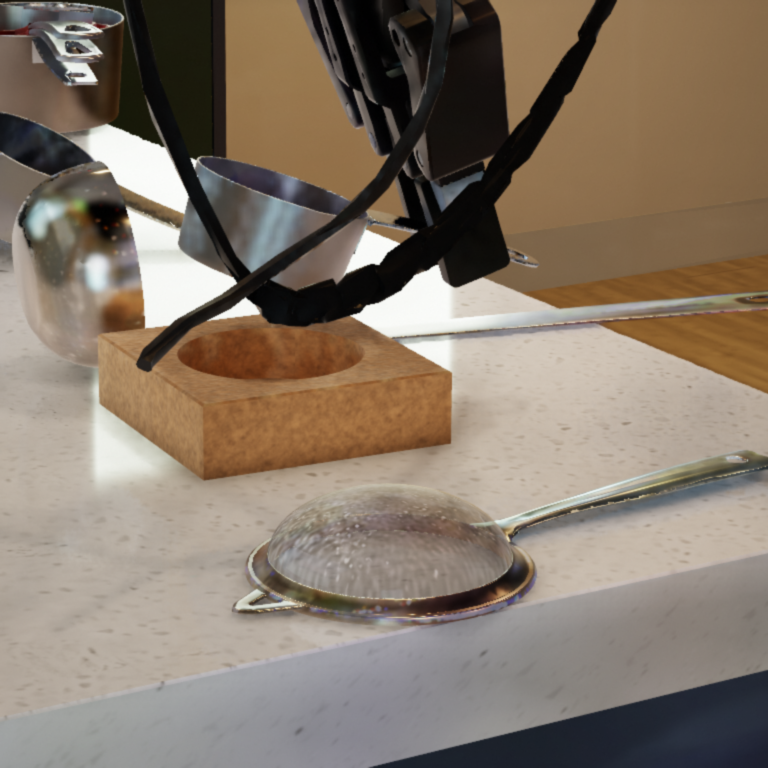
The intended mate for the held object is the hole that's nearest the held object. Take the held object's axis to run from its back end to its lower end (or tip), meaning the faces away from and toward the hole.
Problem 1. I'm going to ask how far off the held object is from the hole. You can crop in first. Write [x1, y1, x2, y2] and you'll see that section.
[0, 30, 430, 460]
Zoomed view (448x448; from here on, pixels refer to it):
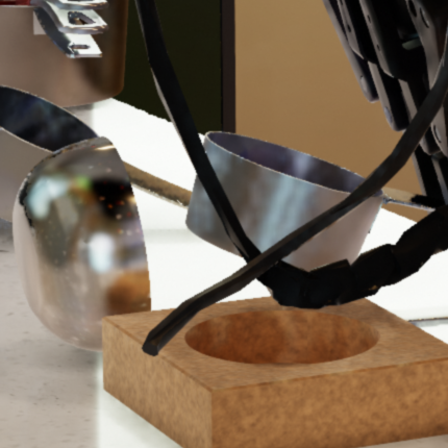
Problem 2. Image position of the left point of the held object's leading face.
(183, 224)
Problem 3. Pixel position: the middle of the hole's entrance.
(282, 336)
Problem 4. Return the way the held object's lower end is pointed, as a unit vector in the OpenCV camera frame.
[-0.32, 0.93, 0.19]
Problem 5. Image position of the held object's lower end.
(266, 251)
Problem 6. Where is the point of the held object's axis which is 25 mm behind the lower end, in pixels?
(292, 171)
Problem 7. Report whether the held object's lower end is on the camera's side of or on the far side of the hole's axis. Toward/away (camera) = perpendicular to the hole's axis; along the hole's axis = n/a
far side
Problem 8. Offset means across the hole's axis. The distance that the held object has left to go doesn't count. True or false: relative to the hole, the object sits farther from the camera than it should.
True
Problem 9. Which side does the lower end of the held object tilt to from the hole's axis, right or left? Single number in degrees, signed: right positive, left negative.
-18
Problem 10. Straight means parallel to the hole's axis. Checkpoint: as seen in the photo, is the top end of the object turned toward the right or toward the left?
right
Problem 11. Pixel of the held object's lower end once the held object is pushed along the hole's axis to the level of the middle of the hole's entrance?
(266, 321)
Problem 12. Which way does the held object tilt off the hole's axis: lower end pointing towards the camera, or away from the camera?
towards
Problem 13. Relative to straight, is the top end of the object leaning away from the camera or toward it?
It leans 5 degrees away from the camera.
